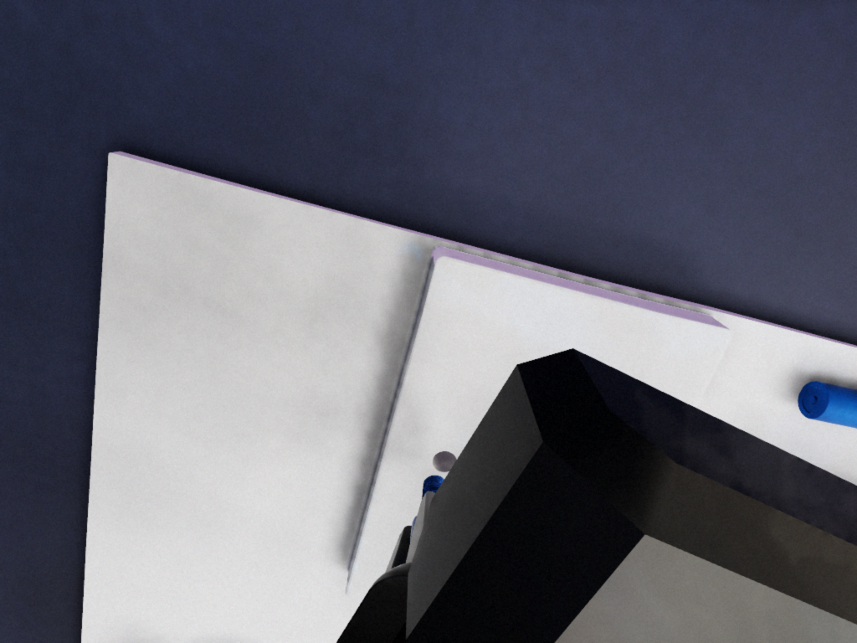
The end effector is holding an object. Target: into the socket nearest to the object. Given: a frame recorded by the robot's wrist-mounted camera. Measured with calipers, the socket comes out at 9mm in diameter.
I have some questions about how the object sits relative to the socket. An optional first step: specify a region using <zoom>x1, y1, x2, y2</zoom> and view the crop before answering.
<zoom>390, 410, 490, 510</zoom>
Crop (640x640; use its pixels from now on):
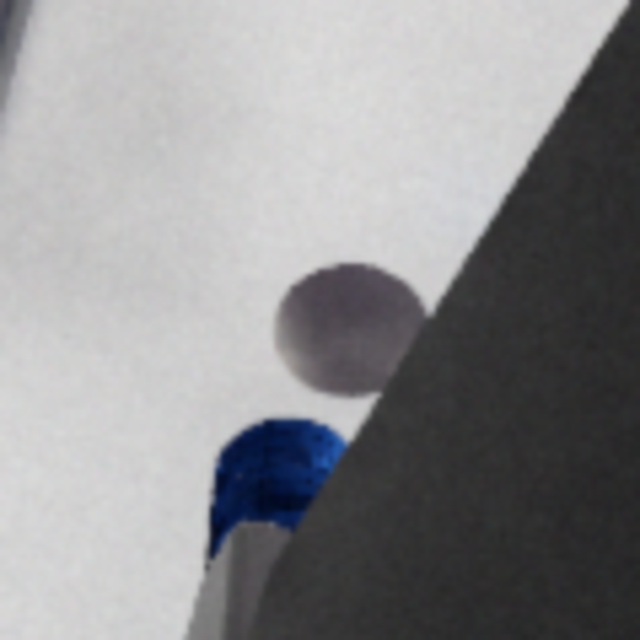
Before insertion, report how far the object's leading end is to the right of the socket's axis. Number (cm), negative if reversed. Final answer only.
-0.40
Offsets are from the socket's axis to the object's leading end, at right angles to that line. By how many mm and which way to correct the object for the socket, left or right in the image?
4.0 mm right
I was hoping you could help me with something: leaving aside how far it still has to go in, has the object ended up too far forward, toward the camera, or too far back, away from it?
forward
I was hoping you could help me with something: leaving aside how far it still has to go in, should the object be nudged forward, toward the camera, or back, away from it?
back
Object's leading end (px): [286, 472]
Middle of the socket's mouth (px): [351, 331]
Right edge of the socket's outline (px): [429, 328]
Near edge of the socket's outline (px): [348, 265]
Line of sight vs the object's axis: 39 deg
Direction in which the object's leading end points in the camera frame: [0.06, -0.37, 0.93]
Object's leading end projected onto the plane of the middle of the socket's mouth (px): [282, 323]
